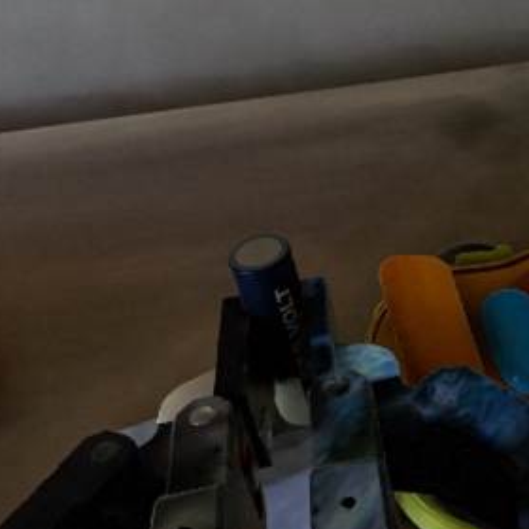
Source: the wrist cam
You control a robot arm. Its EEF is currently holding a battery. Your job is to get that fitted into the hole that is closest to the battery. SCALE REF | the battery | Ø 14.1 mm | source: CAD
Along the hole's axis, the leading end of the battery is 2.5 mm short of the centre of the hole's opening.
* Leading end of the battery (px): (307, 408)
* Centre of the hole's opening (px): (283, 424)
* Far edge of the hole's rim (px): (277, 401)
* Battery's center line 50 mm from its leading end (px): (258, 253)
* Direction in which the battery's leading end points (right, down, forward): [0.23, 0.75, 0.62]
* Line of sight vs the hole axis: 50.3 degrees
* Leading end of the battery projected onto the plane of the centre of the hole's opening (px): (309, 415)
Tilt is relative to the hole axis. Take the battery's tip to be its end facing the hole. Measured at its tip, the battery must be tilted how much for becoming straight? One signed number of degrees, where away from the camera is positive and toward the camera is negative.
-6.4°
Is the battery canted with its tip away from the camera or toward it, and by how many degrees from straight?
Tip away from the camera, 6.4°
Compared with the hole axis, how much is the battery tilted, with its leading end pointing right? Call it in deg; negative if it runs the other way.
1.8
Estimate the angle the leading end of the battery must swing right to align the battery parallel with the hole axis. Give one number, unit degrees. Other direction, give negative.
-1.8
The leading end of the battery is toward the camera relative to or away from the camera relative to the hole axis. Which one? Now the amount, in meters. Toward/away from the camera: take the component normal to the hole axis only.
Away, 0.0004 m
